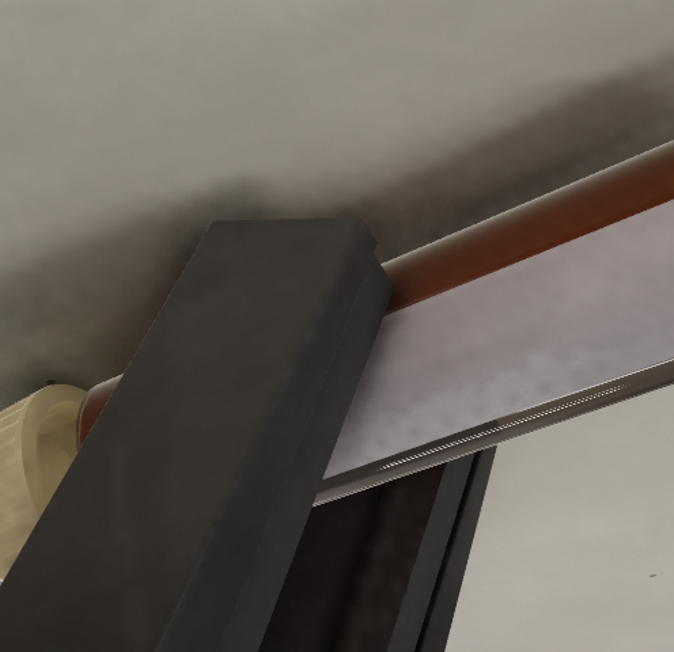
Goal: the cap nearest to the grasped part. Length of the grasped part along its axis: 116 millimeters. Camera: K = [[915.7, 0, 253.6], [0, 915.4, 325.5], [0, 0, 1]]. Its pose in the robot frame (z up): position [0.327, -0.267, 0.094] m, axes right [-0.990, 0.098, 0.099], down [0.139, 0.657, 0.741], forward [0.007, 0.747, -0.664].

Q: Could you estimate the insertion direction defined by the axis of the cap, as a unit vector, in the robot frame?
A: [0.90, 0.43, 0.02]

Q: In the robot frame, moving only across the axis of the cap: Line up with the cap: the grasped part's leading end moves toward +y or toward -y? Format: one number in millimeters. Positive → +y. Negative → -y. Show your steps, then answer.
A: Move toward the bottom of the picture ≈ 0.1 mm, along [-0.29, 0.57, 0.77]
Move further from the camera ≈ 0.4 mm, along [-0.32, 0.70, -0.64]
y: 0.1 × 0.57 + 0.4 × 0.7 = 0.3 mm
So: 0.3

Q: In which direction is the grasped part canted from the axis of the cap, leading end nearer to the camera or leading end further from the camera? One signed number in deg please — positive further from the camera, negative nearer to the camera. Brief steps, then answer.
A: If it were straight, the grasped part would be seen about 61° from end-on
It's seen about 60° from end-on
Its rear end leans 61 - 60 = 1° nearer to the camera, so its leading end points further from the camera
So: 1

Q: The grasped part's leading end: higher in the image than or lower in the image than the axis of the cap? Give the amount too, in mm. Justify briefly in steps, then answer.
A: Leading end at (132, 469), cap at (98, 486)
Gap along the axis ≈ 6.8 mm
Pushed straight in, it lands at (96, 486)
Its miss has a component of 1.0 px toward the top of the picture
Scale that way ≈ 6.59 px/mm
Offset = 1.0 / 6.59 = 0.2 mm
So: higher, 0.2 mm

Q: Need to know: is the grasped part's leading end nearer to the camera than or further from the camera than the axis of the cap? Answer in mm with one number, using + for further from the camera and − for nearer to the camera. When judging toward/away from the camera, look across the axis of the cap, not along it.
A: -0.4

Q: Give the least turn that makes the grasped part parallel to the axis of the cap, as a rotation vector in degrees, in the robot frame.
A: [2, -3, 2]

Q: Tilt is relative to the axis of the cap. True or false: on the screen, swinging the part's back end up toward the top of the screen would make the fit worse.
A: False

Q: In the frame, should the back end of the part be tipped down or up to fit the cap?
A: up
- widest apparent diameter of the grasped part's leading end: 185 px
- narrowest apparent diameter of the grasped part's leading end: 93 px
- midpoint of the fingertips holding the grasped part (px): (364, 345)
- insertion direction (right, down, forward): [-0.85, 0.43, 0.32]
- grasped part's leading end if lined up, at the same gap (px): (134, 469)
